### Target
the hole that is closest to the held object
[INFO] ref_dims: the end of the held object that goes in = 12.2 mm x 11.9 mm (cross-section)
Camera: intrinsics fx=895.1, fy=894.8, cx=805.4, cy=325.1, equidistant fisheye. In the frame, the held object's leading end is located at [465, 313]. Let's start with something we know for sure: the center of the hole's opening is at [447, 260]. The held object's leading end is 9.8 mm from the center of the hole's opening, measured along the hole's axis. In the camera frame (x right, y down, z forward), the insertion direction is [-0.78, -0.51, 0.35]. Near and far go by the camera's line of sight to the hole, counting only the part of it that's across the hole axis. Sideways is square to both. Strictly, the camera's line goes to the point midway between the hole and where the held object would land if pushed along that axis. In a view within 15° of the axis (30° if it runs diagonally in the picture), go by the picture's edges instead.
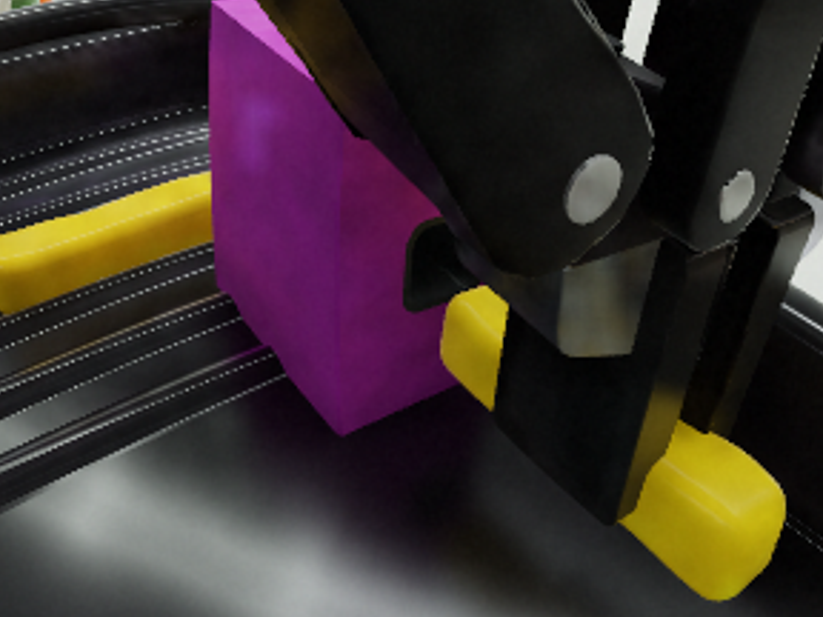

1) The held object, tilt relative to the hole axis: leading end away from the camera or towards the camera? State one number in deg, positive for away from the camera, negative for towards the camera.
0
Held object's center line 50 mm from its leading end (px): [741, 536]
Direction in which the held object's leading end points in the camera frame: [-0.79, -0.51, 0.34]
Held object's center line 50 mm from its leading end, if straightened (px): [739, 536]
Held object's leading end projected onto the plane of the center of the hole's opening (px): [425, 279]
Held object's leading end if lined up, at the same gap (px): [487, 293]
